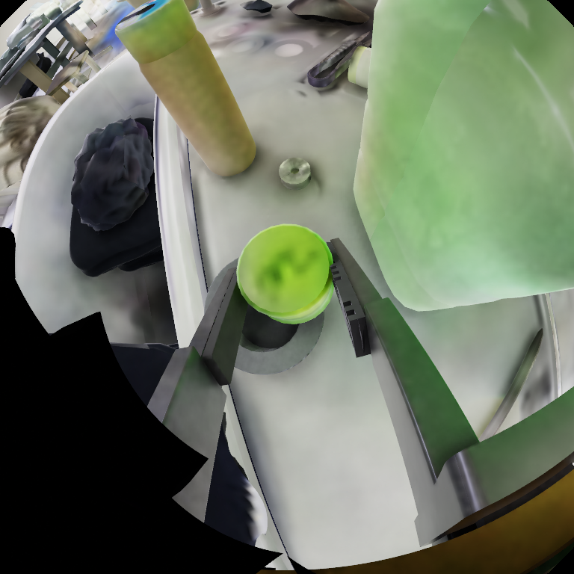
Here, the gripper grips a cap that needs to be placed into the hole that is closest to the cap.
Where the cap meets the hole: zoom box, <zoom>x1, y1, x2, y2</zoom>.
<zoom>190, 200, 430, 440</zoom>
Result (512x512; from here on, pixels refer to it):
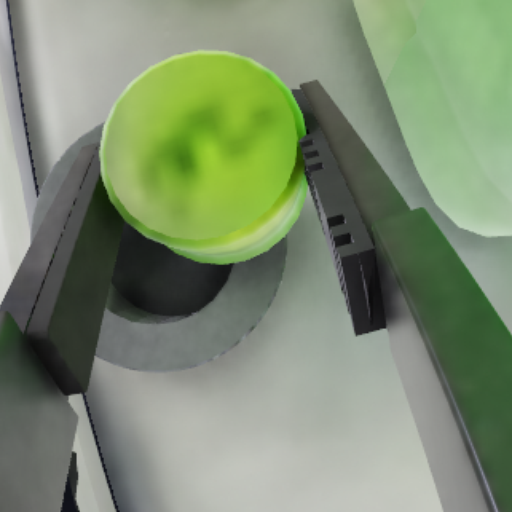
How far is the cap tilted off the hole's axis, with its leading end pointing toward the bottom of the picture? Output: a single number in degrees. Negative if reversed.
3
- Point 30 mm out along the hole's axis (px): (109, 231)
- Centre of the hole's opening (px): (151, 239)
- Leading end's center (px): (220, 177)
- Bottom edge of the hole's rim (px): (151, 325)
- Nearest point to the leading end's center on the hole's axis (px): (147, 238)
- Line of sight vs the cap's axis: 15 deg
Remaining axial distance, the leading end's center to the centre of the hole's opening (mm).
Can't tell exactly when looking along the axis: roughly 2 to 15 mm. A look from the side would settle it.
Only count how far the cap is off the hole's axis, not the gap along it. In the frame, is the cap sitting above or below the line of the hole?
Above
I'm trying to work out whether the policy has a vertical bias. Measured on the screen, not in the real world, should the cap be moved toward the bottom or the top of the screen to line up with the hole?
Bottom
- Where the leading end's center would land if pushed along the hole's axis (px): (222, 179)
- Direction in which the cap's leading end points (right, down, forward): [0.19, 0.19, 0.96]
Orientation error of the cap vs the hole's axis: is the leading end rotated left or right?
Right
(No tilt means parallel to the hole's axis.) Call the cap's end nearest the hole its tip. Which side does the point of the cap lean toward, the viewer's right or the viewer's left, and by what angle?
The viewer's right, 3°
